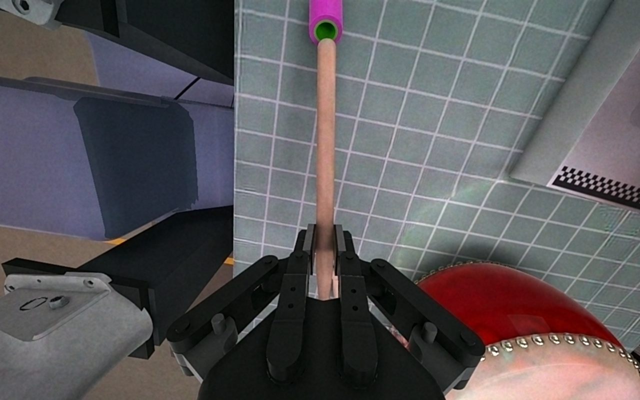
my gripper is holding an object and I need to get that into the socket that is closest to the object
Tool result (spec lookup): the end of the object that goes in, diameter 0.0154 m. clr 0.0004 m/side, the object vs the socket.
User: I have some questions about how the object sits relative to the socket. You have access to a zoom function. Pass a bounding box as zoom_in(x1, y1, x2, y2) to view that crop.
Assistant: zoom_in(270, 0, 370, 100)
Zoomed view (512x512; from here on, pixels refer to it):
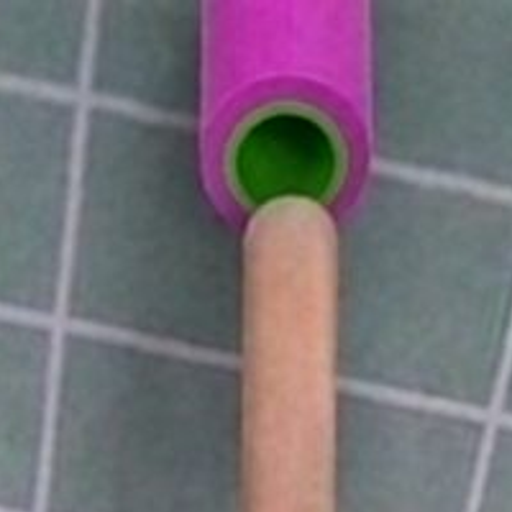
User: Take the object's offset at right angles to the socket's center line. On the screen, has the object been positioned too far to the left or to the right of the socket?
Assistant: It has been positioned too far to the right.
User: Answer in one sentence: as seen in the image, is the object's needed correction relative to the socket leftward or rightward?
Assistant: Its needed correction is leftward.
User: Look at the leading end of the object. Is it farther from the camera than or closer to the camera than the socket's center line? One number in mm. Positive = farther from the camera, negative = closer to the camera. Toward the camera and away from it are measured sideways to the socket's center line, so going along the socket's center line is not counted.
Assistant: +1
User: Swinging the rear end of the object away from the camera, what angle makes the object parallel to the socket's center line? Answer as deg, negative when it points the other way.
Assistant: -10
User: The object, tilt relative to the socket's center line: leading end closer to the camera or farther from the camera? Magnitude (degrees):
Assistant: closer, 10°
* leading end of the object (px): [291, 220]
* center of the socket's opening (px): [285, 165]
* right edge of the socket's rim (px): [335, 164]
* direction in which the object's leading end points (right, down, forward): [0.01, -1.00, -0.03]
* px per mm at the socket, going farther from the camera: 6.1
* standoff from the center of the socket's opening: 9 mm
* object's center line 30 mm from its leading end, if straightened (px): [290, 385]
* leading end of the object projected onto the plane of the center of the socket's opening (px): [291, 173]
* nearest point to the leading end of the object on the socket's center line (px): [285, 212]
